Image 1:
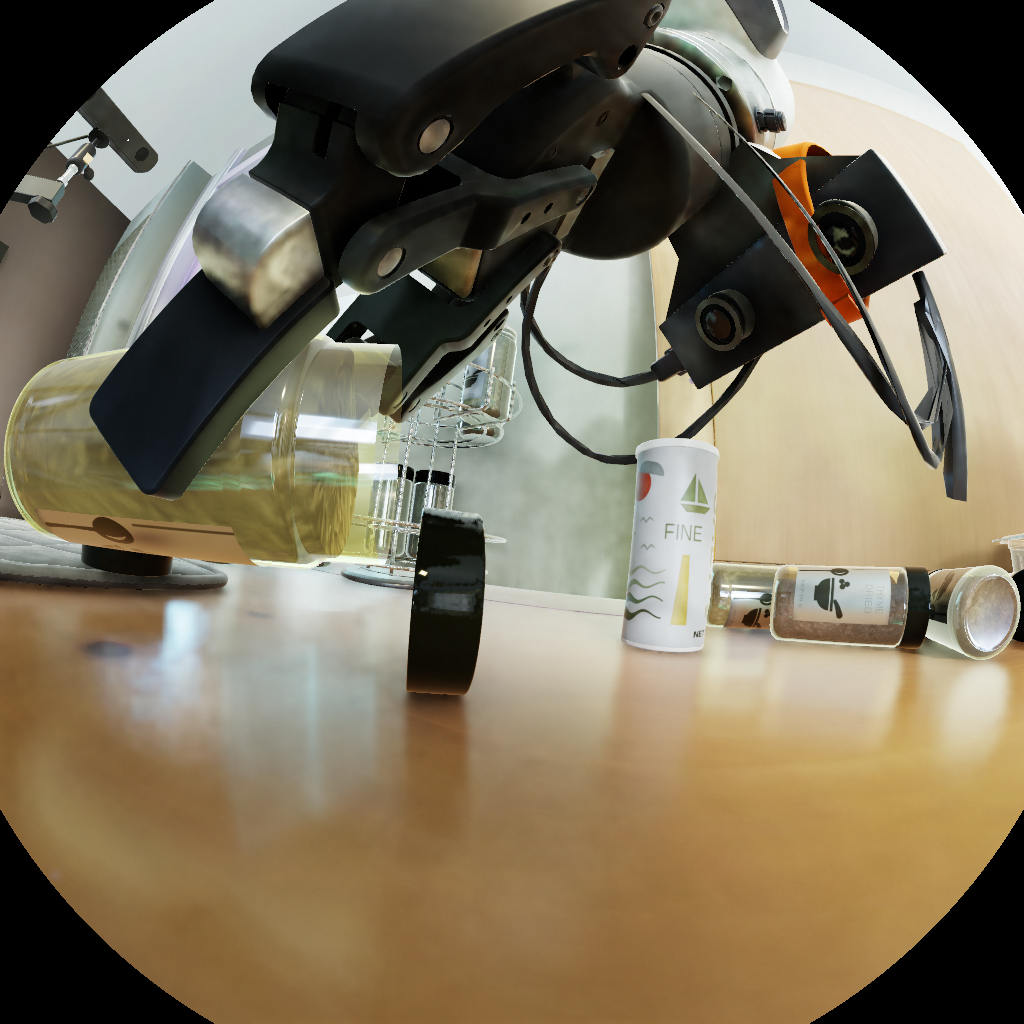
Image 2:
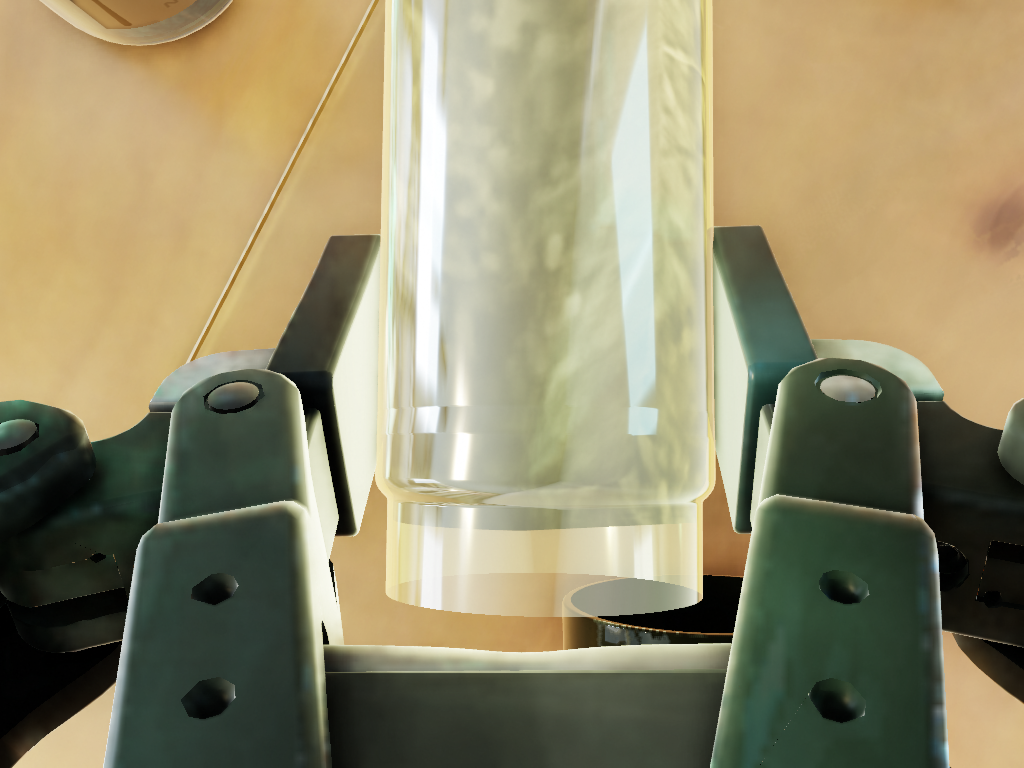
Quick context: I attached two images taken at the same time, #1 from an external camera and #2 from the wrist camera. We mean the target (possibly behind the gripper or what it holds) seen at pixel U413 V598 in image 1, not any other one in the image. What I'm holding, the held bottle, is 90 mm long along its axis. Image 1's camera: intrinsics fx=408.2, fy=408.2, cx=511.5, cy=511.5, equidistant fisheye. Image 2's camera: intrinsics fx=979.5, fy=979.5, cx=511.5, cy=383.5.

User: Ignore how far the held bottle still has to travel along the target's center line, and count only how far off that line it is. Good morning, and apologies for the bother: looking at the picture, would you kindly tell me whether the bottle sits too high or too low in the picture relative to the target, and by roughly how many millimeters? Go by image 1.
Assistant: Too high, by 28.7 mm
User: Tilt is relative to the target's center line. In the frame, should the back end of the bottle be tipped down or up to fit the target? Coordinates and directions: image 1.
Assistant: up
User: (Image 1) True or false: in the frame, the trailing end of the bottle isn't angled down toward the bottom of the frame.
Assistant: False
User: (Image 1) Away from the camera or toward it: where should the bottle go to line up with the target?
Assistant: Away from it
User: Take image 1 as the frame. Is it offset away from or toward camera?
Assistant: Toward
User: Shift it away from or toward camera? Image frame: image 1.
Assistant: Away
